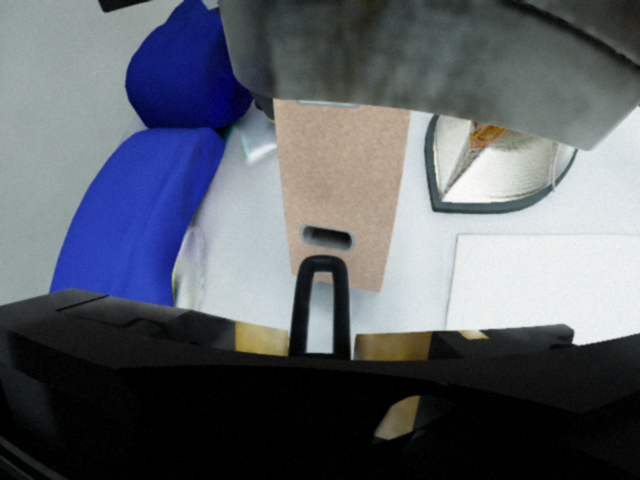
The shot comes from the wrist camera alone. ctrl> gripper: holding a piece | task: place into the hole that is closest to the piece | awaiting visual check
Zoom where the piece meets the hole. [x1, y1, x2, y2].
[200, 160, 440, 400]
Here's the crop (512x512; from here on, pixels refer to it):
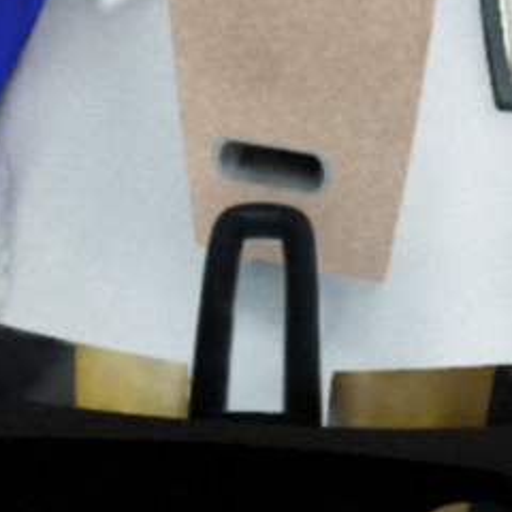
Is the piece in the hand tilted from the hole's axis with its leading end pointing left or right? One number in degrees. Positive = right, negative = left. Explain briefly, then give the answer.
Leading end at [263, 207]
30 mm back along its center line: [256, 361]
If it were straight, that would be at [211, 341]
The difference has a component of 50.2 px right
At about 6.39 px/mm, that's 50.2 / 6.39 = 7.9 mm
Its back end leans asin(7.9 / 30) = 15° that way, so its leading end points left
So: -15
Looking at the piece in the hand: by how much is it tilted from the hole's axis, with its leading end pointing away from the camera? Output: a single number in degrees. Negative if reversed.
-6
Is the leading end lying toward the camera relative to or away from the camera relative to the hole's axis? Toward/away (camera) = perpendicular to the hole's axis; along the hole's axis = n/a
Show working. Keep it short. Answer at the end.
Leading end at [263, 207], hole at [271, 166]
Gap along the axis ≈ 17.5 mm
Pushed straight in, it lands at [287, 147]
Its miss has a component of 24.3 px toward the camera
Scale that way ≈ 3.56 px/mm
Offset = 24.3 / 3.56 = 6.8 mm
So: toward
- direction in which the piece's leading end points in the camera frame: [0.04, -0.79, 0.61]
